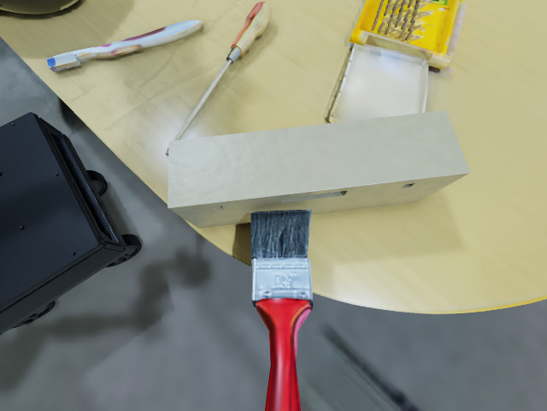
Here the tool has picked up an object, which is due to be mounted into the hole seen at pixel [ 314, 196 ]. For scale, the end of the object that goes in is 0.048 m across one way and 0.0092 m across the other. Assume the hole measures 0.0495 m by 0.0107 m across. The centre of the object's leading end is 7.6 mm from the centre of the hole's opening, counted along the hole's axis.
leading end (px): [281, 214]
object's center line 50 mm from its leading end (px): [282, 273]
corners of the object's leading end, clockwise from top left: [250, 211], [311, 209], [311, 216], [252, 218]
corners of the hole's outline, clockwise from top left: [282, 198], [348, 190], [344, 195], [282, 202]
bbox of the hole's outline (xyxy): [282, 190, 348, 202]
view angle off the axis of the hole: 72 degrees
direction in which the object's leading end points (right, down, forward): [0.01, -0.77, 0.64]
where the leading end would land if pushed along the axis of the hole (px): [280, 204]
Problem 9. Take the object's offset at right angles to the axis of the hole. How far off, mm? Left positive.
27.5 mm
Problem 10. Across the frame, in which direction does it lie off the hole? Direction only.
left
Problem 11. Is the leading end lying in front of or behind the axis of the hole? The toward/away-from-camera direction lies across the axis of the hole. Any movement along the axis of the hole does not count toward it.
behind
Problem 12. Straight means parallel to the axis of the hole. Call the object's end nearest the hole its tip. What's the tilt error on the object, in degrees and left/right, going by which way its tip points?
3° right
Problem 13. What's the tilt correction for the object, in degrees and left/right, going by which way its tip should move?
3° left
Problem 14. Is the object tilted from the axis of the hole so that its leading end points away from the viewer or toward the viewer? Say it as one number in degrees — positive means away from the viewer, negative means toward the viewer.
+23
